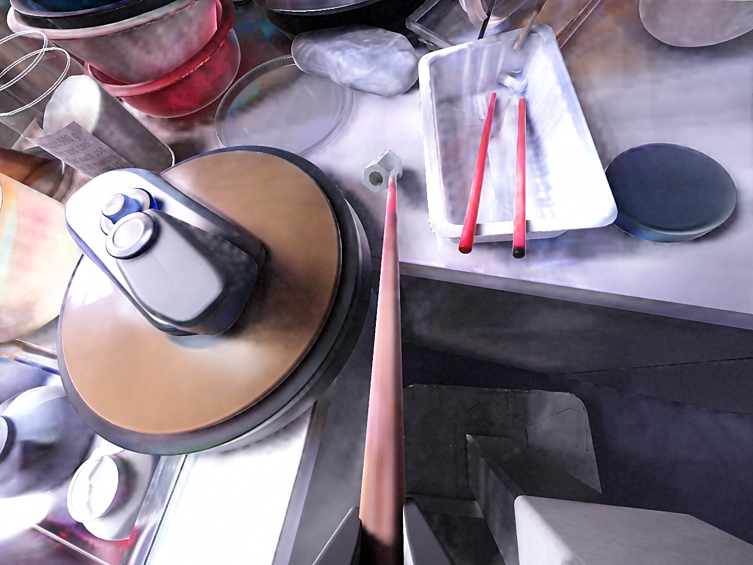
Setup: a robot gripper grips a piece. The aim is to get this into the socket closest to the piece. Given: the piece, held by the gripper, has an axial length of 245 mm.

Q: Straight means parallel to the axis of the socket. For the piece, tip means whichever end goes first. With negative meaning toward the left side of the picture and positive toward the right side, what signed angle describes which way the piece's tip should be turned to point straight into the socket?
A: +12°
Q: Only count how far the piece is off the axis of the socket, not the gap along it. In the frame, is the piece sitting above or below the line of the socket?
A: Above
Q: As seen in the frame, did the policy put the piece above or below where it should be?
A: Above
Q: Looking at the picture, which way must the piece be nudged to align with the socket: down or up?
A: Down
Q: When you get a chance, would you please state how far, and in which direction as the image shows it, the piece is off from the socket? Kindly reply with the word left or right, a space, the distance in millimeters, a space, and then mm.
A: right 16 mm
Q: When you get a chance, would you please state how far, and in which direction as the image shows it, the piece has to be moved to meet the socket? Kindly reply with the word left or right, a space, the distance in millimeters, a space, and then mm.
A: left 16 mm
